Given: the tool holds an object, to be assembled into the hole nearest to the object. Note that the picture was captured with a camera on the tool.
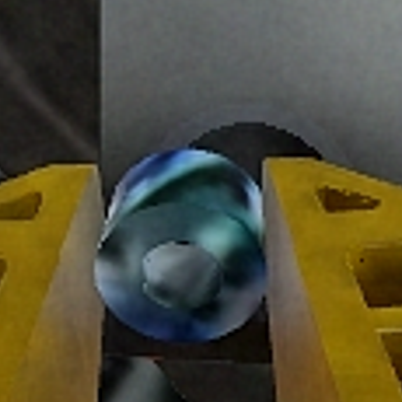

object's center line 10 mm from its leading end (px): x=182, y=260
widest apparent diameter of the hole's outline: 185 px
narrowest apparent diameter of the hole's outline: 177 px
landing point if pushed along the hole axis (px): x=198, y=200
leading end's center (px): x=188, y=213
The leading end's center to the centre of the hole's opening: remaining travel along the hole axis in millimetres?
Unclear from nearly end-on: about 4 to 16 mm. A look from the side would help.
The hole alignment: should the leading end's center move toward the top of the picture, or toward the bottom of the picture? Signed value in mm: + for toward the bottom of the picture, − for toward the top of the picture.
+1.7
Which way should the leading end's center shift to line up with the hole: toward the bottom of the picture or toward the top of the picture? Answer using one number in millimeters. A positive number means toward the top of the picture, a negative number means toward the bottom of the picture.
-1.7
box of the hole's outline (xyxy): [158, 123, 341, 301]
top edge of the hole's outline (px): x=249, y=122
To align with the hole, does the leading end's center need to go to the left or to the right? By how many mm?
6.3 mm right
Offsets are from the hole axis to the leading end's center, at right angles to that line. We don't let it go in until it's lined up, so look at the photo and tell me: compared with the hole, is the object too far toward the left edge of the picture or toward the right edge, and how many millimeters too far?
Toward the left edge, 6.3 mm
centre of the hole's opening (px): x=248, y=214
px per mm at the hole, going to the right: 8.0
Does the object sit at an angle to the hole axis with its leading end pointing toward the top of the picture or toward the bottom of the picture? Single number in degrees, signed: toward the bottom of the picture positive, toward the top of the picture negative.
-19
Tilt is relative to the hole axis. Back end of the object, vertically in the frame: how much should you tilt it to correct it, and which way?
19°, up
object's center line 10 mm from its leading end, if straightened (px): x=174, y=232
